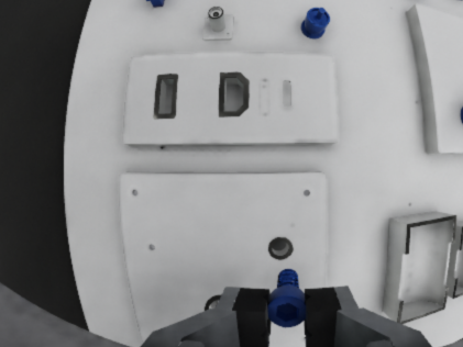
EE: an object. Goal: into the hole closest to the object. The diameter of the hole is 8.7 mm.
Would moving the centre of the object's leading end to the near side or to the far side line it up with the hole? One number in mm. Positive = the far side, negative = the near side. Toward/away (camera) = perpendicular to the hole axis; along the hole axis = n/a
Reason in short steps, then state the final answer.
Leading end at (288, 277), hole at (280, 248)
Gap along the axis ≈ 28.2 mm
Pushed straight in, it lands at (280, 255)
Its miss has a component of 6.5 px to the far side
Scale that way ≈ 1.78 px/mm
Offset = 6.5 / 1.78 = 3.7 mm
Final answer: -3.7
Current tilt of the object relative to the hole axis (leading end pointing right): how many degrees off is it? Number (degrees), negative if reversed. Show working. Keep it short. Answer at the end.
Leading end at (288, 277)
20 mm back along its center line: (287, 299)
If it were straight, that would be at (296, 299)
The difference has a component of 8.6 px left
At about 2.89 px/mm, that's 8.6 / 2.89 = 3.0 mm
Its tail end leans asin(3.0 / 20) = 9° that way, so its leading end points right
Final answer: 9
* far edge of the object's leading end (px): (291, 285)
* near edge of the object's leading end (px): (284, 268)
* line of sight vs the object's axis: 25 degrees
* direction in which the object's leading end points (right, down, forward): [0.03, 0.08, 1.00]
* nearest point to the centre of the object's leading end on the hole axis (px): (288, 268)
